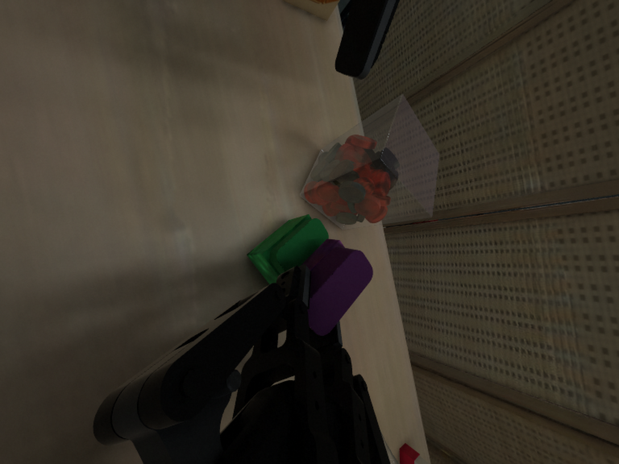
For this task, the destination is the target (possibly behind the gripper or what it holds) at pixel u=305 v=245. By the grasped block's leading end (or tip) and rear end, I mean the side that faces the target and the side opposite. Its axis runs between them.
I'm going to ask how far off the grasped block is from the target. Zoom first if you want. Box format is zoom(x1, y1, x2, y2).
zoom(220, 160, 430, 370)
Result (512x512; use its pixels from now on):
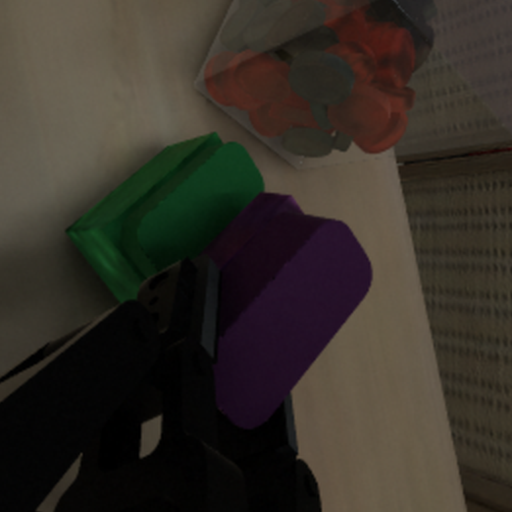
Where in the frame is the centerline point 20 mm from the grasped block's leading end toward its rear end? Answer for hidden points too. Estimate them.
(256, 300)
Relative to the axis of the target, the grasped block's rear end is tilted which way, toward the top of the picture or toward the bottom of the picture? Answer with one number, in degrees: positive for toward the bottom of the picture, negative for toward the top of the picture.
+9
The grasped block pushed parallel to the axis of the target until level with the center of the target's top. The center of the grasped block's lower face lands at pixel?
(210, 283)
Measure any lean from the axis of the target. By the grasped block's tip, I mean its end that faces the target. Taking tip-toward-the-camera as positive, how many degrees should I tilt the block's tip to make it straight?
7 degrees
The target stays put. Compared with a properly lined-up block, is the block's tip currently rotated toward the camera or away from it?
The tip is rotated 7° away from the camera.
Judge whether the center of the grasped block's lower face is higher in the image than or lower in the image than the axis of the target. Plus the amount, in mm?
26.3 mm lower
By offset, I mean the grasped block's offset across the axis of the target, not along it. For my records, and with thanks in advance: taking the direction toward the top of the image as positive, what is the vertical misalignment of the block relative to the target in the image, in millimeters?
-26.3 mm
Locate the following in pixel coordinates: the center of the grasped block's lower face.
(224, 285)
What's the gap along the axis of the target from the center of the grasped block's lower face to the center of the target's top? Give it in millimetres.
8.1 mm
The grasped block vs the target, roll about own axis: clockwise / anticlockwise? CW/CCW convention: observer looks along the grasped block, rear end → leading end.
Anticlockwise
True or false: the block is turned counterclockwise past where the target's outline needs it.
True
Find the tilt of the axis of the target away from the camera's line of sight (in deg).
35
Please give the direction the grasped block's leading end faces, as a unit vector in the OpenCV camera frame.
[-0.48, -0.04, 0.88]
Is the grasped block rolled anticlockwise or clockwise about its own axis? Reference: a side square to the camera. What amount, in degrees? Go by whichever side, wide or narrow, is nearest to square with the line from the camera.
22 deg clockwise
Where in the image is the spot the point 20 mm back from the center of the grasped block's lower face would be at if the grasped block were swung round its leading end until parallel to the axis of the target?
(264, 290)
